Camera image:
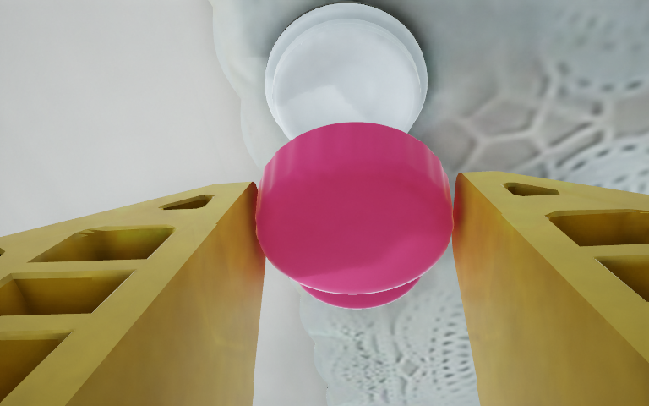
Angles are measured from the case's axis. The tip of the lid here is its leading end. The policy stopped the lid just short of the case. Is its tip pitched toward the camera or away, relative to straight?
Its tip is pitched toward the camera.
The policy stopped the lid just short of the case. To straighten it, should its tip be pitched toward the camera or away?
Its tip should be pitched away from the camera.
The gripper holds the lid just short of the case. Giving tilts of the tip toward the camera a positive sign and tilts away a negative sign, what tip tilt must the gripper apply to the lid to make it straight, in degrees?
-8°
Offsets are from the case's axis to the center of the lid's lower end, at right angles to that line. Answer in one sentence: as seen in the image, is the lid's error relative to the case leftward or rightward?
Its error is rightward.
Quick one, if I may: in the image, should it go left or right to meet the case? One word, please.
left
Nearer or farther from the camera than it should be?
farther
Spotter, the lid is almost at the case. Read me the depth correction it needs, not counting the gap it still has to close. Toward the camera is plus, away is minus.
+5.0 mm
